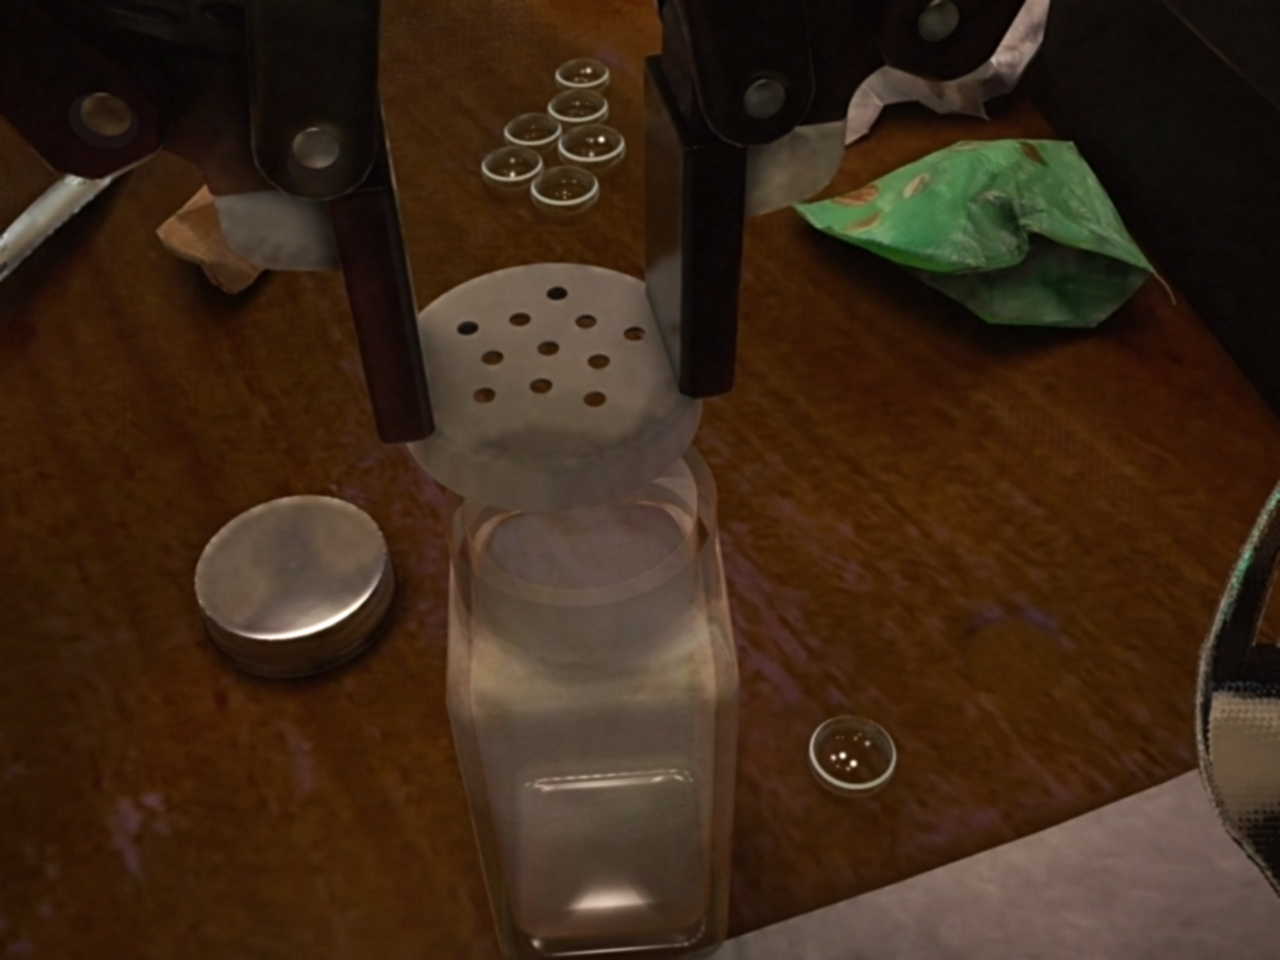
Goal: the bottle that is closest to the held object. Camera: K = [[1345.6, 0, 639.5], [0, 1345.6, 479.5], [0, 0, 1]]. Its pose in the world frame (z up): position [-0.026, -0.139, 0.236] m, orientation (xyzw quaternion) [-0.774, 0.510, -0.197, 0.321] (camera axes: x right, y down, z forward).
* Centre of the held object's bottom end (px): (551, 403)
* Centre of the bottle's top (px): (580, 499)
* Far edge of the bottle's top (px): (571, 406)
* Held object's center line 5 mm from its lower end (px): (549, 375)
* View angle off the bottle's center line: 43°
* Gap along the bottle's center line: 11.4 mm
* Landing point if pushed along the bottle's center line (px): (557, 463)
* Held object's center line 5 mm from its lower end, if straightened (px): (549, 375)
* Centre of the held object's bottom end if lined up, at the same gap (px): (575, 439)
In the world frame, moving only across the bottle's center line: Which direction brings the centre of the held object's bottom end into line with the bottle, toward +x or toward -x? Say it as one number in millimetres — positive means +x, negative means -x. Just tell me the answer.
-5.0
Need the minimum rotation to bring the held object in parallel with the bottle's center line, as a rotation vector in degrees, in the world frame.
[0, -1, 0]
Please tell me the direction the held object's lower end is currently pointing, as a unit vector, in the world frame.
[-0.01, 0.01, -1.00]
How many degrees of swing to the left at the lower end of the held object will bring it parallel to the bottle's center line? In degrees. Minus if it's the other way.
-1
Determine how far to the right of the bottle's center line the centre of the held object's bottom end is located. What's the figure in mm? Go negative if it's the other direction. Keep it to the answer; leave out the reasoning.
-2.7
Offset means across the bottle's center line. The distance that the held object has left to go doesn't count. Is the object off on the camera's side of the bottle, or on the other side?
the other side
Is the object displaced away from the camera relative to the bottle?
Yes
